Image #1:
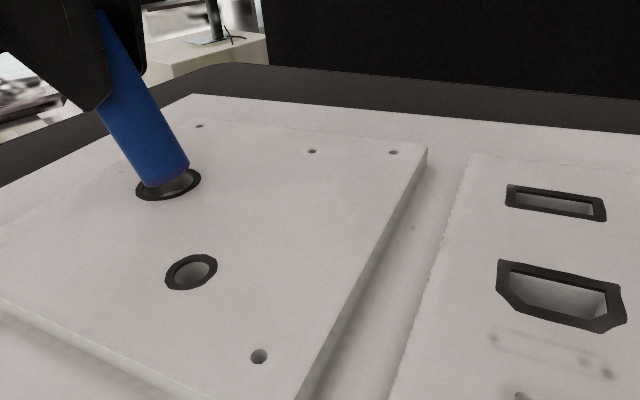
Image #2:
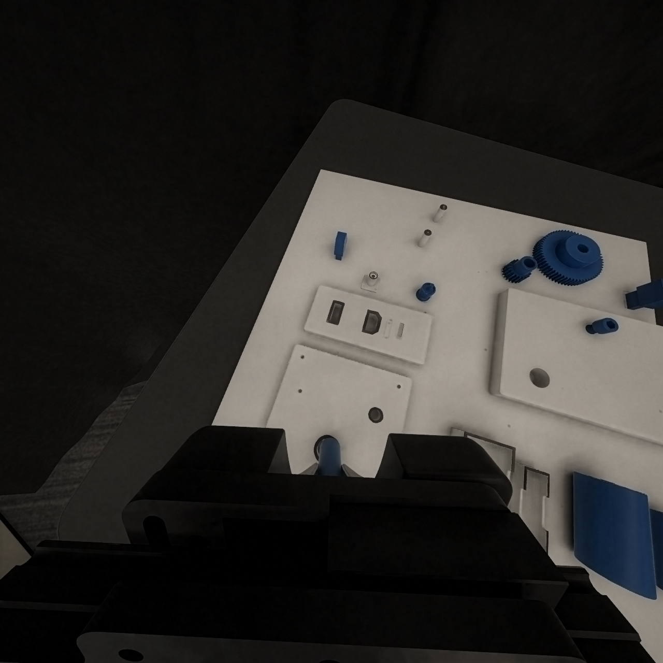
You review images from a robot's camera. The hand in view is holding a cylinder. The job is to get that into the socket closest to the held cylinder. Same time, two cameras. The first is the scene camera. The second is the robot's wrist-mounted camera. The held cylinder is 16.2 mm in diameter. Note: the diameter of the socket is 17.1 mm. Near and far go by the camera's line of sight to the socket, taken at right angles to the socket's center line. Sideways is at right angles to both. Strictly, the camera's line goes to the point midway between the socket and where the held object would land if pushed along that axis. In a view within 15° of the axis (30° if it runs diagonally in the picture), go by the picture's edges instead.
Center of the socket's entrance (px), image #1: (168, 183)
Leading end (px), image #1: (168, 174)
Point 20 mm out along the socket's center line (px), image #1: (150, 129)
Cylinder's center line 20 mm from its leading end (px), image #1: (134, 119)
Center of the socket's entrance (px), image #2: (327, 449)
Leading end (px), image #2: (330, 447)
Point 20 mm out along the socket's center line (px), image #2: (326, 457)
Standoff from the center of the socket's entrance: 5.2 mm
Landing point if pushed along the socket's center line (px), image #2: (330, 446)
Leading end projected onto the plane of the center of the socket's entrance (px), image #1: (172, 187)

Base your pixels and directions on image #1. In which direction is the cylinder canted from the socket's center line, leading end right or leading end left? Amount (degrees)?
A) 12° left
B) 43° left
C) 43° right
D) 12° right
D

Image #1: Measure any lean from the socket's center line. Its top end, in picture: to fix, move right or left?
right

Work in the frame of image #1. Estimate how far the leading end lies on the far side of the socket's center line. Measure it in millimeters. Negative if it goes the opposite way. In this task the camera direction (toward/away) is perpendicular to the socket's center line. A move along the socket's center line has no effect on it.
-3.8

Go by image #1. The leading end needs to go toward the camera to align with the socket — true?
No

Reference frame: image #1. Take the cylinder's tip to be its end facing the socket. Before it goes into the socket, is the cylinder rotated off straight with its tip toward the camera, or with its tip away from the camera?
It's rotated with its tip toward the camera.
